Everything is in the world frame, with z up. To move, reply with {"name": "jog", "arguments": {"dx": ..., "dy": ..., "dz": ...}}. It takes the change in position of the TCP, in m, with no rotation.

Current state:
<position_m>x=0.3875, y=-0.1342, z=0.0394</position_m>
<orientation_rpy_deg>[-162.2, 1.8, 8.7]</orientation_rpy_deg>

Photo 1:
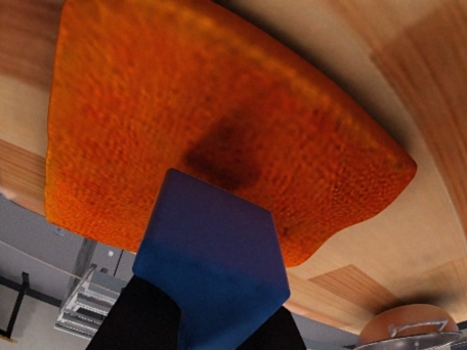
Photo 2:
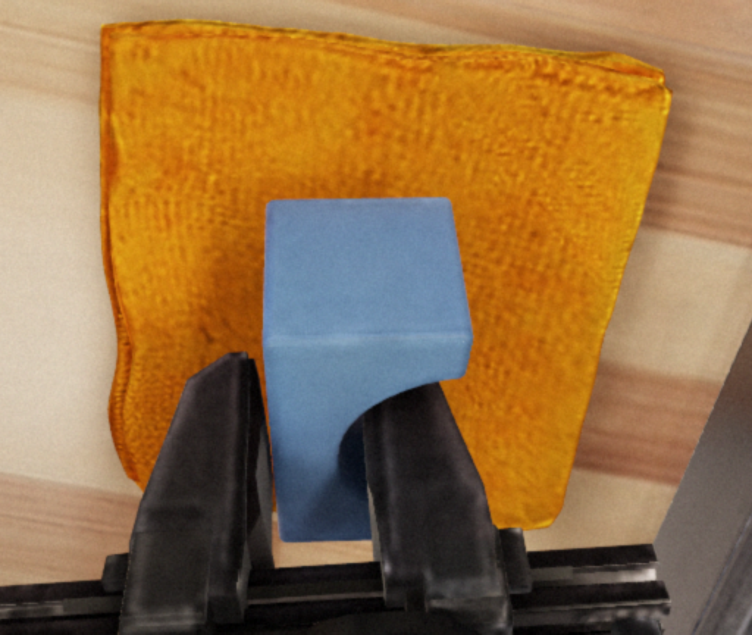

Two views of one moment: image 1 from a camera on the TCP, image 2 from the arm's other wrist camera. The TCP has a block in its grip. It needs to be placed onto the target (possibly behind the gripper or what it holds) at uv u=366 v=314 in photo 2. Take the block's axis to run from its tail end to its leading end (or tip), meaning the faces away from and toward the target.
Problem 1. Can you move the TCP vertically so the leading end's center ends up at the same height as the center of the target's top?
{"name": "jog", "arguments": {"dx": 0.0000, "dy": 0.0000, "dz": -0.0170}}
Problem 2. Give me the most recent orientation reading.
[-162.2, 1.8, 8.7]
